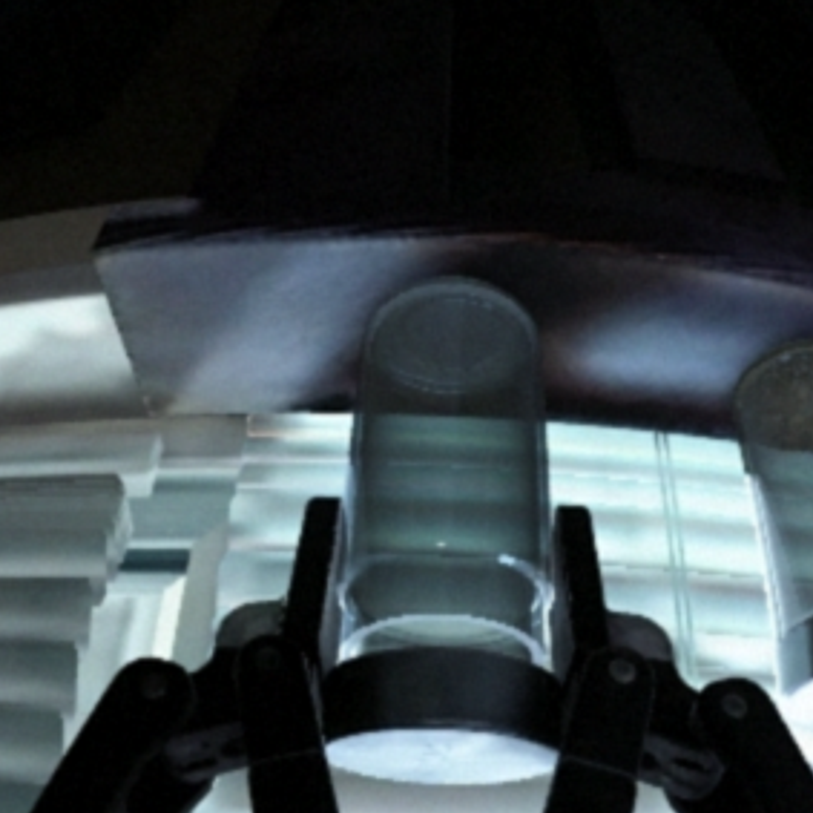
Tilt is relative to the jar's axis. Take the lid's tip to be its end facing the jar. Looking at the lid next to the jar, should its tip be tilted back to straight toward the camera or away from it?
Its tip should be tilted back away from the camera.
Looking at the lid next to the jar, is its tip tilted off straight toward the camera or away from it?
Its tip is tilted off toward the camera.
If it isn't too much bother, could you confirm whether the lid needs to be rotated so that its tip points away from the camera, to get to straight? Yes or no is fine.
Yes
